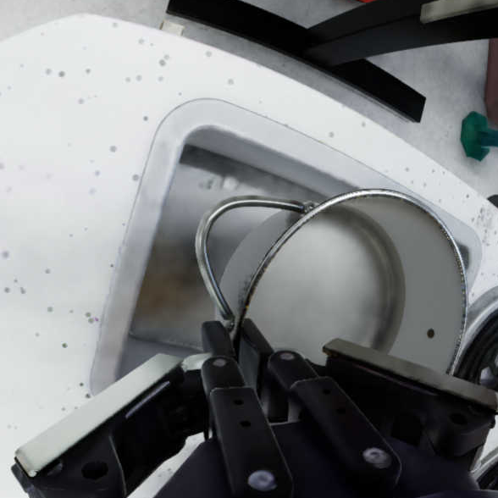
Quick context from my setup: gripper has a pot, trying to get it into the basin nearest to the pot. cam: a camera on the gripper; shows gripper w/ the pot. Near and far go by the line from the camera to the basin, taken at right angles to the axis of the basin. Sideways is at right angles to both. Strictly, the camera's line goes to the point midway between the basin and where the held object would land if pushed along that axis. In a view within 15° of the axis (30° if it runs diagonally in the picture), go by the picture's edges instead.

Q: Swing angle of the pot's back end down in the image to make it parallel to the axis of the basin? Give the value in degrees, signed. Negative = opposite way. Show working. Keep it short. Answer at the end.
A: Leading end at (310, 305)
50 mm back along its center line: (358, 334)
If it were straight, that would be at (356, 348)
The difference has a component of 12.1 px up in the image
At about 2.15 px/mm, that's 12.1 / 2.15 = 5.6 mm
Its back end leans asin(5.6 / 50) = 6° that way, so its leading end points down in the image
Answer: 6

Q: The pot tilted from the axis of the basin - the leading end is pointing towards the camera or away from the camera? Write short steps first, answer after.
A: If it were straight, the pot would be seen about 37° from end-on
It's seen about 32° from end-on
Its back end leans 37 - 32 = 5° towards the camera, so its leading end points away from the camera
Answer: Away

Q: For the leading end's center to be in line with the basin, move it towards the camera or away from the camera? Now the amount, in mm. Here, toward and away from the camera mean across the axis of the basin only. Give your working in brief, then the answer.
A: Leading end at (310, 305), basin at (324, 317)
Gap along the axis ≈ 7.7 mm
Pushed straight in, it lands at (304, 300)
Its miss has a component of 26.7 px towards the camera
Scale that way ≈ 1.32 px/mm
Offset = 26.7 / 1.32 = 20.2 mm
Answer: Away, 20.2 mm
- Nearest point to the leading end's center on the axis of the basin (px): (330, 323)
